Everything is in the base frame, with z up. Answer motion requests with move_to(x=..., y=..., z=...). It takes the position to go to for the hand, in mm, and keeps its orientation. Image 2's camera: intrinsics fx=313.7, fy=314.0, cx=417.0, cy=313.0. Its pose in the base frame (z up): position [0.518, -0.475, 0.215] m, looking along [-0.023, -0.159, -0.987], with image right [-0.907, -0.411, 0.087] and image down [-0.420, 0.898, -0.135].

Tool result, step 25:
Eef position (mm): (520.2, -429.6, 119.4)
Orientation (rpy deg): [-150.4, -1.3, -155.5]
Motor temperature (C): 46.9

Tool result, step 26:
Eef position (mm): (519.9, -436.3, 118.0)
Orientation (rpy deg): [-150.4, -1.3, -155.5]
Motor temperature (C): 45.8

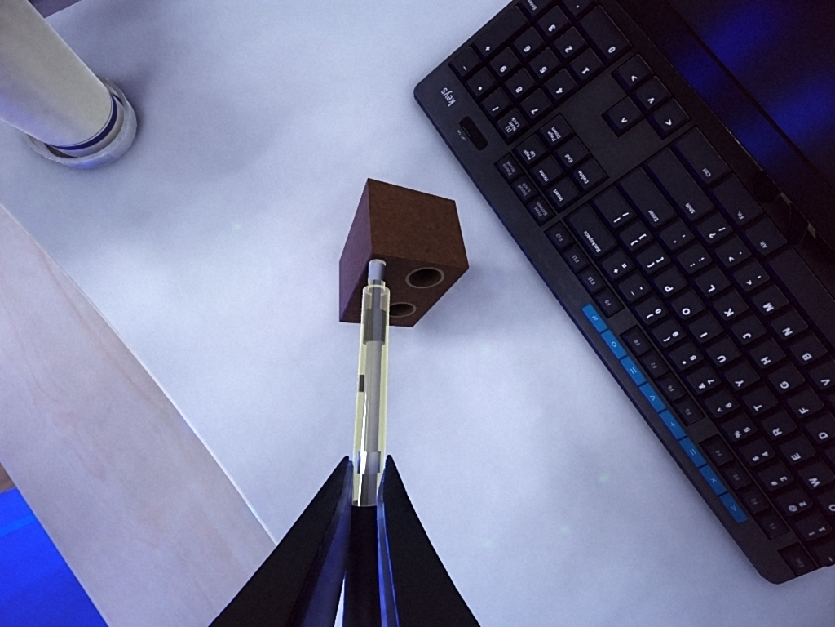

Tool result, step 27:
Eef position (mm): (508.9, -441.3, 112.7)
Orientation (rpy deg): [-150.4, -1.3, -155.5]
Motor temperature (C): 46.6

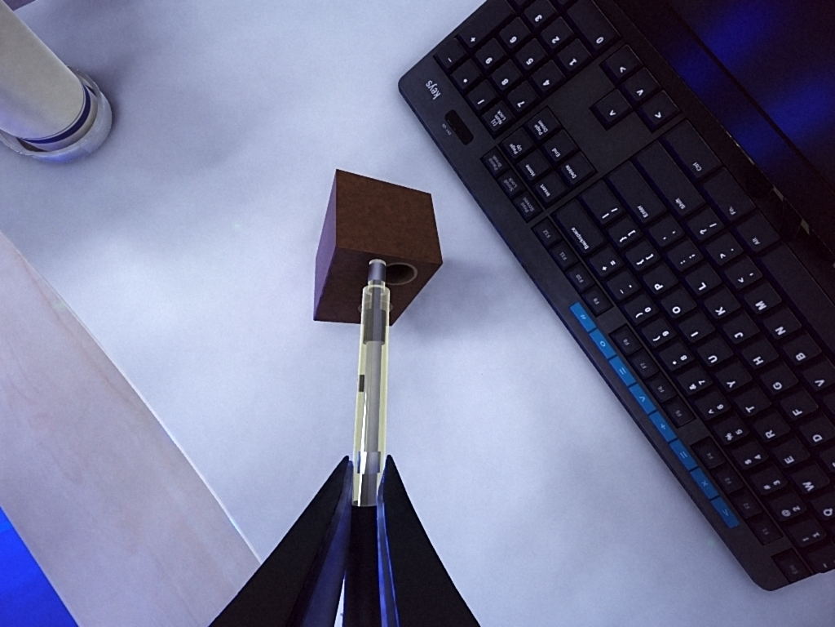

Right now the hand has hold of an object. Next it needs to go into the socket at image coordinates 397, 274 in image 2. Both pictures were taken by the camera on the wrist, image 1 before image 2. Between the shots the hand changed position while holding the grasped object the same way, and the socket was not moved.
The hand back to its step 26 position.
move_to(x=519.9, y=-436.3, z=118.0)
